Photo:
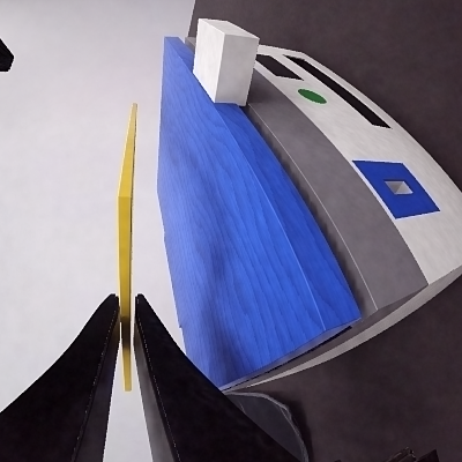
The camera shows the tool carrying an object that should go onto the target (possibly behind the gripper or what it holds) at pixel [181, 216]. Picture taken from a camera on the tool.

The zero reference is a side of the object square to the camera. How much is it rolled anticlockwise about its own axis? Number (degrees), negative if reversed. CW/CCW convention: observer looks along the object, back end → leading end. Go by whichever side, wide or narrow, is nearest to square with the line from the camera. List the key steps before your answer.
Across its leading end, its midline runs from (131, 290) to (135, 125)
Square to the camera, that would run from (131, 317) to (135, 128)
So it's rolled about 33° clockwise
Final answer: -33
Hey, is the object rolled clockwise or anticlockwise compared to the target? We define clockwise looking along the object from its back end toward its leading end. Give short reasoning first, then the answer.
Across its leading end, its midline runs from (131, 290) to (135, 125)
Matched to the target, that would run from (131, 271) to (135, 139)
So it's rolled about 17° anticlockwise
Final answer: anticlockwise
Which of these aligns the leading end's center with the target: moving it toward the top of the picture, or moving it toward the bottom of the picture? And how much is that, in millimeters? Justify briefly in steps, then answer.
Leading end at (132, 222), target at (181, 216)
Gap along the axis ≈ 26.8 mm
Pushed straight on, it lands at (181, 219)
Its miss has a component of 3.3 px toward the bottom of the picture
Scale that way ≈ 1.83 px/mm
Offset = 3.3 / 1.83 = 1.8 mm
Final answer: up, 1.8 mm
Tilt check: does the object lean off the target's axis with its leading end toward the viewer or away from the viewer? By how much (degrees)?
toward, 1°
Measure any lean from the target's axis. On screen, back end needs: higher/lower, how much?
Lower, 6°
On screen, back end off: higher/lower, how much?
Higher, 6°
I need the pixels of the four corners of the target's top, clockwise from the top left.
(164, 35), (327, 332), (191, 399), (156, 196)
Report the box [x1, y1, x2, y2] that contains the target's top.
[156, 35, 327, 399]
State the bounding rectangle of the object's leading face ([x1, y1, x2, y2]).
[131, 103, 137, 391]
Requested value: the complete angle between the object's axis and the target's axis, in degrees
6°
